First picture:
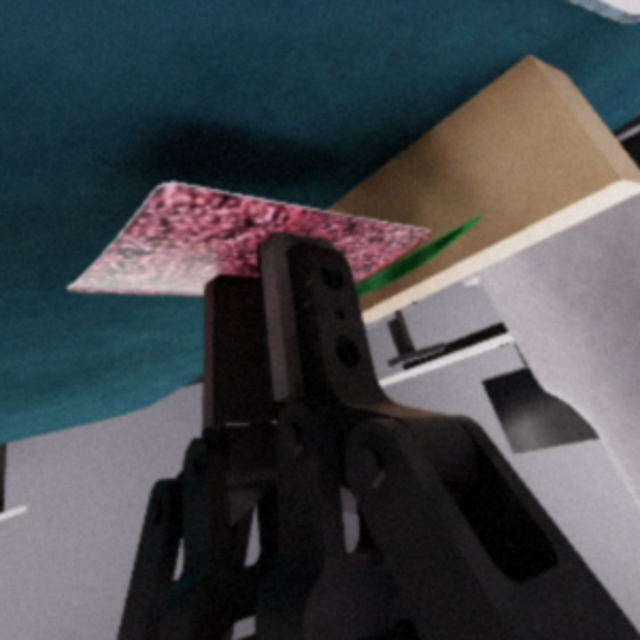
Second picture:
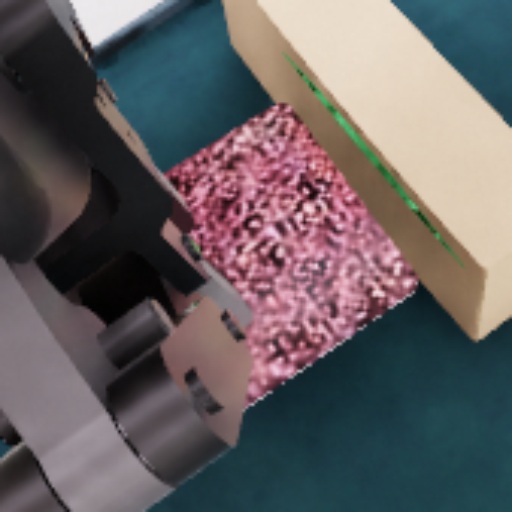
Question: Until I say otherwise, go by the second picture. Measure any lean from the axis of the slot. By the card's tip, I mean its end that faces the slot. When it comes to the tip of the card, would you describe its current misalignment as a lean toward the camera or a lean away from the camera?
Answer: Toward
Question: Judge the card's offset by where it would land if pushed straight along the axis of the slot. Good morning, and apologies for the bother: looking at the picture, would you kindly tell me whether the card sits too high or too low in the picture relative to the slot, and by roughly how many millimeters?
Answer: Too low, by 5.0 mm
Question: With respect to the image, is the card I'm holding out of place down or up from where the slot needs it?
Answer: down
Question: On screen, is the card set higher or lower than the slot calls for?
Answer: lower
